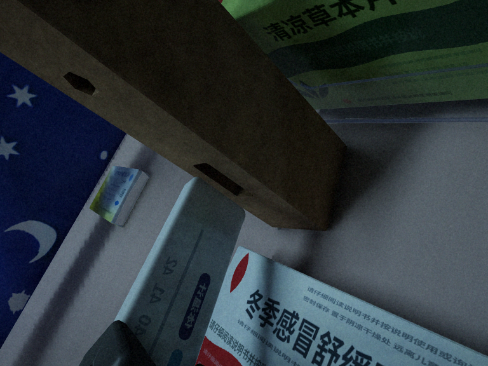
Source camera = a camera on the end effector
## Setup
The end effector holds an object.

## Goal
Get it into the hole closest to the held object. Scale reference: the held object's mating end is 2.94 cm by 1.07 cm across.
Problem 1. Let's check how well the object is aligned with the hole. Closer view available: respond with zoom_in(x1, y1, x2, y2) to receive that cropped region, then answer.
zoom_in(50, 76, 340, 366)
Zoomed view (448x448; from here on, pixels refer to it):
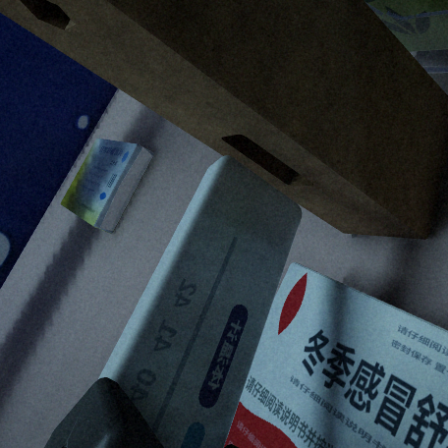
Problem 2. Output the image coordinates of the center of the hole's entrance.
(267, 162)
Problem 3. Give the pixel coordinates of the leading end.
(258, 185)
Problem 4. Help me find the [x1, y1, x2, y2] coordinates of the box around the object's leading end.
[216, 152, 301, 215]
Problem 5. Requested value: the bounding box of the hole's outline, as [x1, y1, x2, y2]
[222, 134, 313, 185]
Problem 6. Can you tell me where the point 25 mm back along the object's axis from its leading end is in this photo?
(226, 260)
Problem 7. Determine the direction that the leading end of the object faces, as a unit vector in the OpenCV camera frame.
[0.27, -0.73, 0.62]
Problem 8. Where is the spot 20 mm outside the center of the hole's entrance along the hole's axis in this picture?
(243, 228)
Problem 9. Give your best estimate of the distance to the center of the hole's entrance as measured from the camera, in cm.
15.1 cm
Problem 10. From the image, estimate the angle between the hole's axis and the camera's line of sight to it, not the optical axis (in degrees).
71
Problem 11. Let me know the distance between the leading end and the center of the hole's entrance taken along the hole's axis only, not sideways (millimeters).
6.2
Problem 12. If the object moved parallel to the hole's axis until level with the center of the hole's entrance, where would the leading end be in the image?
(265, 165)
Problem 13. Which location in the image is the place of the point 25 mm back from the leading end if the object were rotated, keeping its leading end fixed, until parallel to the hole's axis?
(227, 270)
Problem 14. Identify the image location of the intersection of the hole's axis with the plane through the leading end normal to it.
(260, 182)
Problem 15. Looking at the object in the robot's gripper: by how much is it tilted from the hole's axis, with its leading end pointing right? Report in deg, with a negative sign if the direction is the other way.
2
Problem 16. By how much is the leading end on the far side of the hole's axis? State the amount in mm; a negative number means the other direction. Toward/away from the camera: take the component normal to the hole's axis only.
3.6
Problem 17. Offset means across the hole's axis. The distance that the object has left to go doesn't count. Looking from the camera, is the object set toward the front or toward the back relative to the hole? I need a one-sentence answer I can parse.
It is set toward the back.
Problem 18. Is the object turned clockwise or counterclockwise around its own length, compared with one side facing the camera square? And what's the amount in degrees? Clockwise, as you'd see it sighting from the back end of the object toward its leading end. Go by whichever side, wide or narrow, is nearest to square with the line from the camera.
24° clockwise
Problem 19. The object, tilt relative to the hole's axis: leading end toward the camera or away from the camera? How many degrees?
18° away
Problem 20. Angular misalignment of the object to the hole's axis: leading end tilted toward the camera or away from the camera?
away
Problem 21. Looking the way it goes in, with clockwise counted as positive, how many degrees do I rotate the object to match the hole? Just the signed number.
+12
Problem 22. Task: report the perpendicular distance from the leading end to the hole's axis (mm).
3.6
